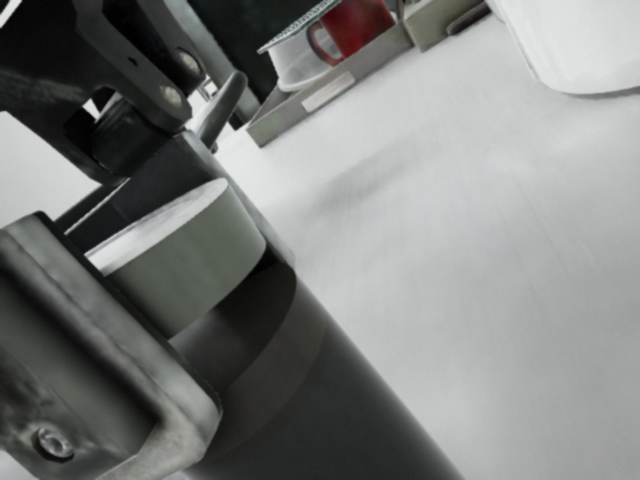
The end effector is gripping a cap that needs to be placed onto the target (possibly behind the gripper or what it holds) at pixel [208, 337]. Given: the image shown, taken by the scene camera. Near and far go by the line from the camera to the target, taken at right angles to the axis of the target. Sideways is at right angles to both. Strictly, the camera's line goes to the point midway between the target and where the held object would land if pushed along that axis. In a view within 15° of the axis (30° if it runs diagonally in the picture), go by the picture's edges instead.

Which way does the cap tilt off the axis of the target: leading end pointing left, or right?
left
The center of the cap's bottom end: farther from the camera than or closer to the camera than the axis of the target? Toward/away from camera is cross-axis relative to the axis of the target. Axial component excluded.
closer
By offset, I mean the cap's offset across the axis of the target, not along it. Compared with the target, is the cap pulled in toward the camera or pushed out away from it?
Pulled in
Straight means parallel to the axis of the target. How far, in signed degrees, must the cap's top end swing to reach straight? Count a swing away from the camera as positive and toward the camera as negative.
-3°
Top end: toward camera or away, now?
away
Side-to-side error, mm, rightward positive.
-0.8 mm
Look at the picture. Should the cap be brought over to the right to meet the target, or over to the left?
right
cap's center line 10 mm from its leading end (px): [132, 254]
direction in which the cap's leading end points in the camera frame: [0.49, 0.83, 0.28]
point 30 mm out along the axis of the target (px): [88, 215]
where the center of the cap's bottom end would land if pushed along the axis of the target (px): [207, 343]
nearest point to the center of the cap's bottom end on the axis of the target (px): [168, 296]
